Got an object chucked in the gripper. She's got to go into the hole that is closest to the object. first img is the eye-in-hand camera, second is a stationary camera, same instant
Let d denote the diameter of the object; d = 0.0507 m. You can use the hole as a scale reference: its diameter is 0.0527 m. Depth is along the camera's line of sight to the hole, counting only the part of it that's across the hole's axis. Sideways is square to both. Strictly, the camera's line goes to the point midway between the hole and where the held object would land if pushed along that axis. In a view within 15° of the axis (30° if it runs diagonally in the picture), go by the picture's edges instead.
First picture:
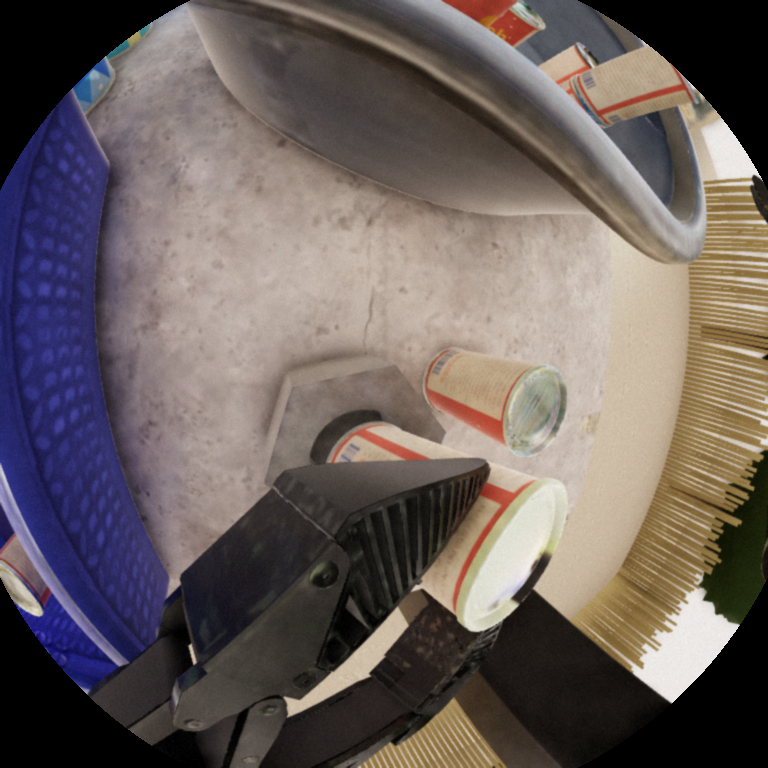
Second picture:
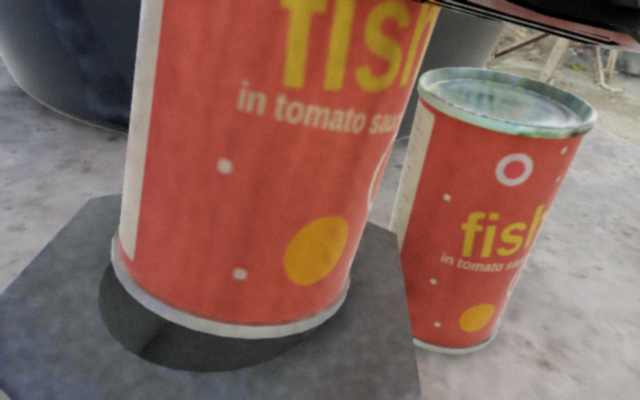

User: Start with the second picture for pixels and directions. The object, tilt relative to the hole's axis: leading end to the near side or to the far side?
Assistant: near side
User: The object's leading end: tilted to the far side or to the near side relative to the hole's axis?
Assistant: near side
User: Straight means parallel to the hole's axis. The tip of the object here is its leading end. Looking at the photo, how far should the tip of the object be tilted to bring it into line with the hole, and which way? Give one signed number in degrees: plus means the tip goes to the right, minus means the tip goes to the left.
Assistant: 10.7°
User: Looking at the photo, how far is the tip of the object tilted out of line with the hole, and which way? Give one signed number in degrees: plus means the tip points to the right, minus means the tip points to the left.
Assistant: -10.7°
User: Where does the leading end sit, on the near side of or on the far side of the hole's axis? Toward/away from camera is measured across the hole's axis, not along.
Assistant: near side
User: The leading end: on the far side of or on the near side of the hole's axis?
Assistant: near side
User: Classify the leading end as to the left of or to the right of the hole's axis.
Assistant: right
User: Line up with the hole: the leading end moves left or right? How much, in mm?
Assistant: left, 3 mm
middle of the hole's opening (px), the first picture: [361, 459]
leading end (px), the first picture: [371, 471]
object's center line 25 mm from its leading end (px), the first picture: [400, 490]
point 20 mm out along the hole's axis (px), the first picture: [373, 477]
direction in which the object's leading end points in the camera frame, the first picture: [-0.53, -0.09, 0.84]
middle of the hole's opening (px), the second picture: [222, 275]
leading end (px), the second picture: [237, 257]
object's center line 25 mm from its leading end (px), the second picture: [260, 153]
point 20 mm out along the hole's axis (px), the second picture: [220, 204]
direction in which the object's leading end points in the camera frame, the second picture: [-0.26, 0.88, 0.39]
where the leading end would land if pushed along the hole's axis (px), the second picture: [237, 283]
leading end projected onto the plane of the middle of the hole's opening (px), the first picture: [366, 464]
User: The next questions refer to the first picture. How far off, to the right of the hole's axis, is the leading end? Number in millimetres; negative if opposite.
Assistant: 1
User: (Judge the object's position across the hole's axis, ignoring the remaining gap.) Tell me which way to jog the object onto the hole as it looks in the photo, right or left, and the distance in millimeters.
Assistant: Left, 1 millimeter
